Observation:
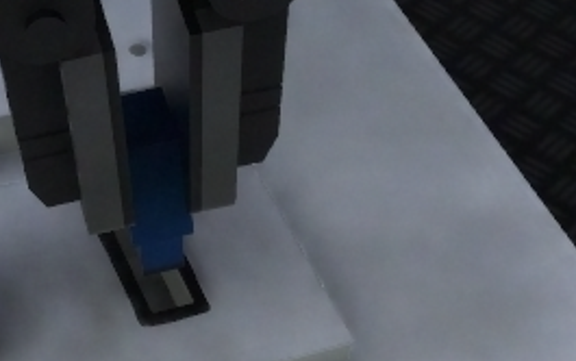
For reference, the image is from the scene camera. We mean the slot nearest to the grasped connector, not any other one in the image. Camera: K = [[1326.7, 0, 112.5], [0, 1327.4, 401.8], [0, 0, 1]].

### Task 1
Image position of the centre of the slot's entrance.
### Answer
x=153, y=264
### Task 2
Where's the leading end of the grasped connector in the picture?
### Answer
x=149, y=225
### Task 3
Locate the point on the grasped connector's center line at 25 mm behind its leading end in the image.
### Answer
x=141, y=121
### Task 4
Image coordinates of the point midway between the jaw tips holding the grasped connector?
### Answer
x=144, y=141
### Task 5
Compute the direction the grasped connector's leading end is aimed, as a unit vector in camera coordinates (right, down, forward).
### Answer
[0.07, 0.47, 0.88]
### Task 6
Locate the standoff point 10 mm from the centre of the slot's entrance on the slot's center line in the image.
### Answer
x=156, y=220
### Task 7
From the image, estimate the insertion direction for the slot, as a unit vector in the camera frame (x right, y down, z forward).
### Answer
[-0.03, 0.59, 0.81]
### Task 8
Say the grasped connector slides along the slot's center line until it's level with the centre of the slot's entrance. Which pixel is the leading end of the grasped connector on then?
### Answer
x=146, y=259
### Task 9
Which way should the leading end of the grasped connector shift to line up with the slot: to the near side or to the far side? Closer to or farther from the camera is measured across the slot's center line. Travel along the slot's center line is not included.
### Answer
Near side
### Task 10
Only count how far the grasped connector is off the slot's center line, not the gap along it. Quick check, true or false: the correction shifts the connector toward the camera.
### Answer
True
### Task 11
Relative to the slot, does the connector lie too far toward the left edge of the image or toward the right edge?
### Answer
It lies too far toward the left edge.
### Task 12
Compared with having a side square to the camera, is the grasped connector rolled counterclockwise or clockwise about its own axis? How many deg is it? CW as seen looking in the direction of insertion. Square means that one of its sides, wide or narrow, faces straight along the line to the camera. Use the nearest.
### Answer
Counterclockwise, 11°
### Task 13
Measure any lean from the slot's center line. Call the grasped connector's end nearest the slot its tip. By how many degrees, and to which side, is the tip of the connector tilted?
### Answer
5° to the right
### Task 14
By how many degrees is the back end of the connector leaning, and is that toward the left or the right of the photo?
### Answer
5°, toward the left.
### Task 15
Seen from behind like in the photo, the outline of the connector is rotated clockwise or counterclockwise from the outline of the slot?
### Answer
clockwise
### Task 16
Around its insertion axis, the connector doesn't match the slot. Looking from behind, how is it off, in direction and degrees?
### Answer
Clockwise by 6°
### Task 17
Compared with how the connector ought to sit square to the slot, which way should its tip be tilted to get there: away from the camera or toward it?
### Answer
Toward it
